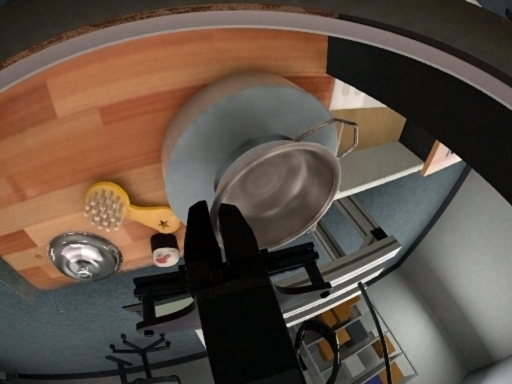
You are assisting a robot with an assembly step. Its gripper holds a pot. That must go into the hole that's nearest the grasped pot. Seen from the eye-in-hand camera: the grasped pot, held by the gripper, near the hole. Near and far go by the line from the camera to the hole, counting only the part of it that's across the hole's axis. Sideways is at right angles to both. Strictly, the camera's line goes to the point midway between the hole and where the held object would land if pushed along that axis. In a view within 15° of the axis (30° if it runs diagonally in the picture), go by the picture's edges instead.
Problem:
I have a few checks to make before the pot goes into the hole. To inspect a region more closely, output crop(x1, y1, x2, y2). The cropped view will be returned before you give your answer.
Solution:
crop(150, 70, 340, 260)
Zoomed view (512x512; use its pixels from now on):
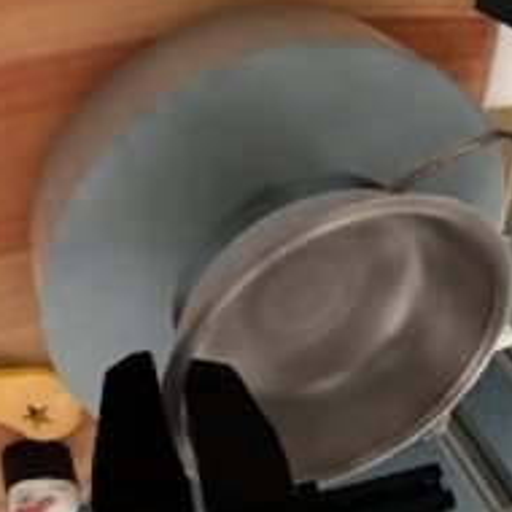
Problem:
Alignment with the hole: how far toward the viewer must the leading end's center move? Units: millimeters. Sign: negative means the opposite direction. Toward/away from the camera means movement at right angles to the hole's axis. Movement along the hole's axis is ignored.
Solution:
-11.4
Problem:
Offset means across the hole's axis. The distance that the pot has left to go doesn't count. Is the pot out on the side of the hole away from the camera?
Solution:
No
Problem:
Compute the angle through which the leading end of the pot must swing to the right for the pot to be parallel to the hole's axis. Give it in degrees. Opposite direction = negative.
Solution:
1
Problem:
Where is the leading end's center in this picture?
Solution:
(303, 295)
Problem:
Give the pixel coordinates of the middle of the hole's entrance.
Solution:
(300, 288)
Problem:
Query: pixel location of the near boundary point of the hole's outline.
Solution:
(241, 199)
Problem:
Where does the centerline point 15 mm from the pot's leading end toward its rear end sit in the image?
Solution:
(327, 331)
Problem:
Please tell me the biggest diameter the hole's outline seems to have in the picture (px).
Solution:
261
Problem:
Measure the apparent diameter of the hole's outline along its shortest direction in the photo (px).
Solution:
185
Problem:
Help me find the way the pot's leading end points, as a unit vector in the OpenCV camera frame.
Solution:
[-0.39, -0.64, 0.66]
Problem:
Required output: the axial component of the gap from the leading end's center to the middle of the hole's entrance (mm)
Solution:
13.9
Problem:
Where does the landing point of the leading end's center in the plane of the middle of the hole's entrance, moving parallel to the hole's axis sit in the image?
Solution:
(283, 265)
